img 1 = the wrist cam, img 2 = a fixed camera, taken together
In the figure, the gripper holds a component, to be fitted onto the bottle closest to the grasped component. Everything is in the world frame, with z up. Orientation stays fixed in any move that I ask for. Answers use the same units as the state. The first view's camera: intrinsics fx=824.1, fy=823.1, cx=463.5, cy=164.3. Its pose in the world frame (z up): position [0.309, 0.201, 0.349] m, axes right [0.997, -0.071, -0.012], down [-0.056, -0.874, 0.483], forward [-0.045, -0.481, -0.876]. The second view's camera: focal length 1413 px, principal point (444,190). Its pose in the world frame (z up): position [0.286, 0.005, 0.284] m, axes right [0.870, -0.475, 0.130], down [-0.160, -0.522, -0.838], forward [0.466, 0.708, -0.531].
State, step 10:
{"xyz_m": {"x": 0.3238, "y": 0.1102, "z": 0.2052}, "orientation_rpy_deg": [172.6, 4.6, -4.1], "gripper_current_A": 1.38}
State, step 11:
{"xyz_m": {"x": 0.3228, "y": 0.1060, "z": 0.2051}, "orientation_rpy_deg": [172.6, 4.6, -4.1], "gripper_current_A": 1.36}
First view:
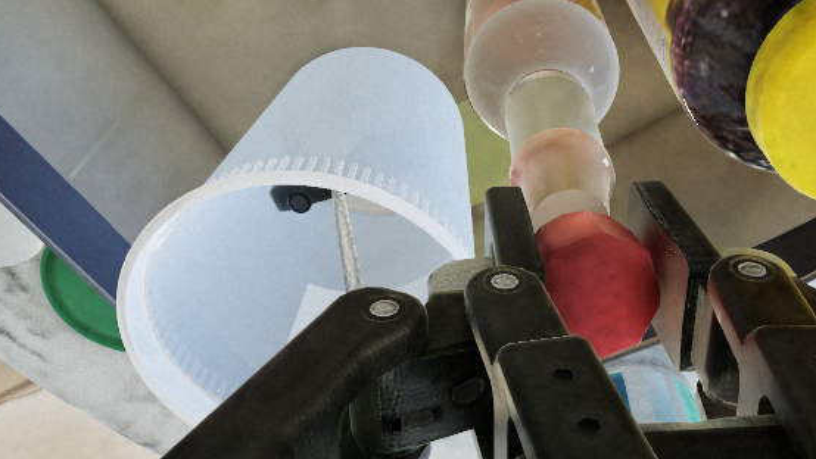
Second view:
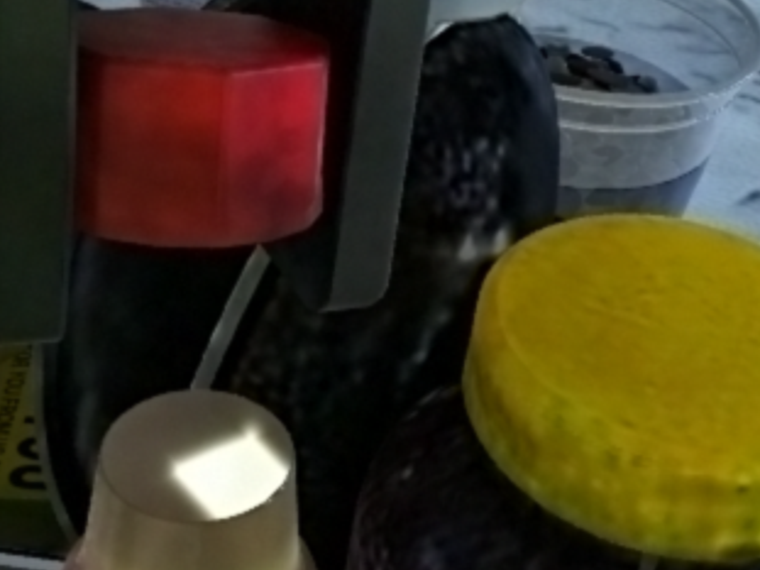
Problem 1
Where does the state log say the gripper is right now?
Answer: {"x": 0.3228, "y": 0.1060, "z": 0.2051}
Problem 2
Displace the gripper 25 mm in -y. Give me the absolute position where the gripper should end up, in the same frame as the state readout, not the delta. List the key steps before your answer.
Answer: Now at {"x": 0.3228, "y": 0.1060, "z": 0.2051}
Move by {"x": 0.0000, "y": -0.0250, "z": 0.0000}
x: 0.3228 + 0.0000 = 0.3228
y: 0.1060 - 0.0250 = 0.0810
z: 0.2051 + 0.0000 = 0.2051
Final answer: {"x": 0.3228, "y": 0.0810, "z": 0.2051}
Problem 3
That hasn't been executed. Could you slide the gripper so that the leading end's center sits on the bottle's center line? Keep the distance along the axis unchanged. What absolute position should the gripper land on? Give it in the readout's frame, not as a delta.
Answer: {"x": 0.3233, "y": 0.1007, "z": 0.2051}
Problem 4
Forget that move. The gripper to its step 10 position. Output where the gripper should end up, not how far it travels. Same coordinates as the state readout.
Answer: {"x": 0.3238, "y": 0.1102, "z": 0.2052}
